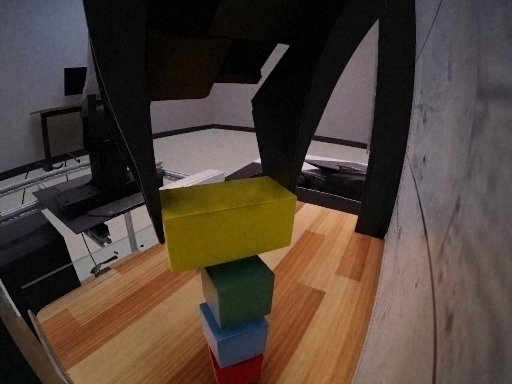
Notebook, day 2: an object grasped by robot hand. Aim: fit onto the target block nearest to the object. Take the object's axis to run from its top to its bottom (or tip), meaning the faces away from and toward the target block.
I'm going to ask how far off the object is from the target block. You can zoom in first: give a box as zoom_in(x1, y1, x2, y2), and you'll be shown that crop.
zoom_in(130, 130, 330, 330)
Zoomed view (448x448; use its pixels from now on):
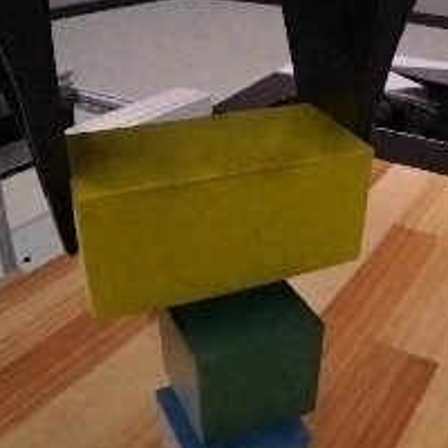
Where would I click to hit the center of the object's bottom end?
x=214, y=255
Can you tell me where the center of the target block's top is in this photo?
x=236, y=302
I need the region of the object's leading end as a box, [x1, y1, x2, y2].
[73, 202, 361, 325]
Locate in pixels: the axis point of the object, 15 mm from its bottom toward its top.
x=213, y=198
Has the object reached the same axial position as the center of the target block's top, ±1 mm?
no
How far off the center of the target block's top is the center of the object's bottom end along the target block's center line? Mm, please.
7 mm
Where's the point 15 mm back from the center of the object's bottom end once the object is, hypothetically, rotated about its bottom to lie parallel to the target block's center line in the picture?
x=213, y=196
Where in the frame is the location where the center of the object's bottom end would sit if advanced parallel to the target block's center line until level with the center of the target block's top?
x=215, y=280
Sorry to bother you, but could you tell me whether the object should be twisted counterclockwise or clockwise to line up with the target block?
Counterclockwise
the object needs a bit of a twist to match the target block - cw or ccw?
ccw
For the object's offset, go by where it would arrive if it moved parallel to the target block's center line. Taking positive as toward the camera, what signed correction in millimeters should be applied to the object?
+8 mm
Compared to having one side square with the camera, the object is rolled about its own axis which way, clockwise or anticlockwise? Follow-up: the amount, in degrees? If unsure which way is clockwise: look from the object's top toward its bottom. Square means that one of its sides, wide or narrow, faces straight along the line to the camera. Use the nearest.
19.6° anticlockwise
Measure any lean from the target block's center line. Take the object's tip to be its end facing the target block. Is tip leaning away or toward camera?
away
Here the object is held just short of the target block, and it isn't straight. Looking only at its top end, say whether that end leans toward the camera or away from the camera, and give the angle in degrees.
Toward the camera, 2.5°
